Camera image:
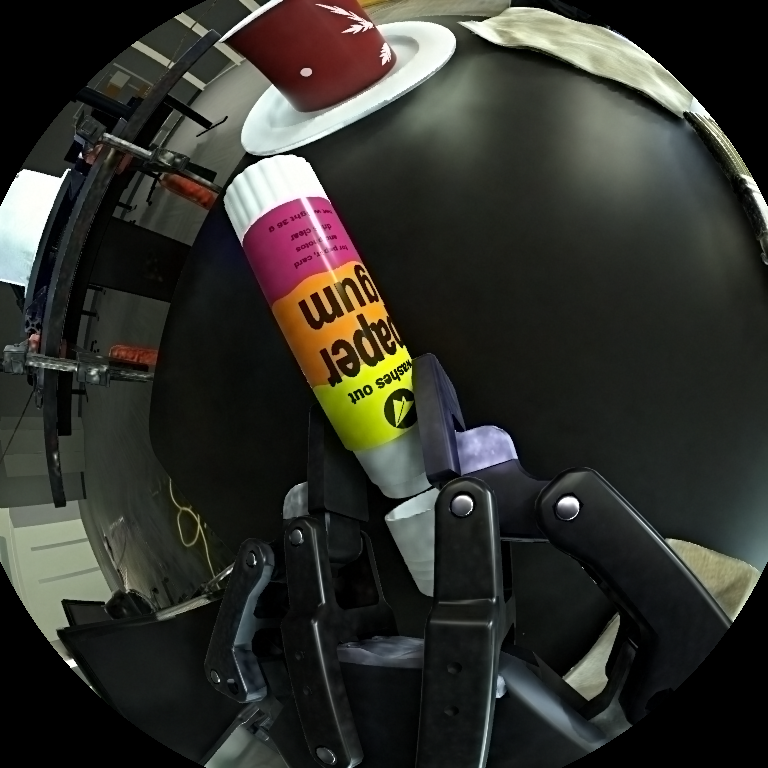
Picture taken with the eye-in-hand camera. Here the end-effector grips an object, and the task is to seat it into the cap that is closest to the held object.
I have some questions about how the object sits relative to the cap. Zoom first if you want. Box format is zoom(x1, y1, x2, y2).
zoom(170, 100, 640, 570)
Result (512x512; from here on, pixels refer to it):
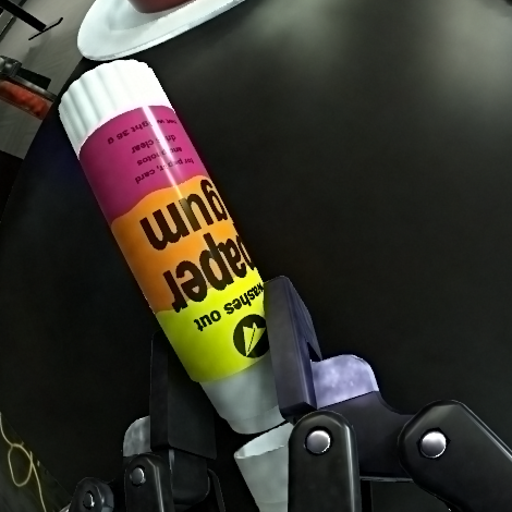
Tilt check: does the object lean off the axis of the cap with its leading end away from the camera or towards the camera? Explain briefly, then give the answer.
If it were straight, the object would be seen about 84° from end-on
It's seen about 61° from end-on
Its tail end leans 84 - 61 = 23° towards the camera, so its leading end points away from the camera
Final answer: Away
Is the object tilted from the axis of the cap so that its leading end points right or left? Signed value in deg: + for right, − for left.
3
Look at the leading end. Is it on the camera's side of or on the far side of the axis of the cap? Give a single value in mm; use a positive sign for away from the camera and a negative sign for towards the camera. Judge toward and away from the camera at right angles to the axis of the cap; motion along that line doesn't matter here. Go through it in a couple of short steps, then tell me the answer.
Leading end at (266, 408), cap at (278, 435)
Gap along the axis ≈ 9.6 mm
Pushed straight in, it lands at (279, 436)
Its miss has a component of 0.4 px towards the camera
Scale that way ≈ 0.65 px/mm
Offset = 0.4 / 0.65 = 0.6 mm
Final answer: -0.6
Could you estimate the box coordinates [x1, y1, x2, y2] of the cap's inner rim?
[237, 415, 321, 456]
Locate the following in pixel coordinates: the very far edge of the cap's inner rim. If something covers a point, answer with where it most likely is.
(275, 428)
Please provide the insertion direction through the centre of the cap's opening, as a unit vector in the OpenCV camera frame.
[0.40, 0.89, -0.22]
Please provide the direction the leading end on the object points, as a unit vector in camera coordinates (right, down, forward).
[0.45, 0.88, 0.18]
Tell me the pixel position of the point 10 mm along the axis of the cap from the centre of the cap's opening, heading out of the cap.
(265, 406)
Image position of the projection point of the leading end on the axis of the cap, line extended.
(266, 408)
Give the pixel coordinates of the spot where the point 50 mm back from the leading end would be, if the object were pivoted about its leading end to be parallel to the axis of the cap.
(203, 264)
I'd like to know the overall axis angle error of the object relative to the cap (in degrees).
23°
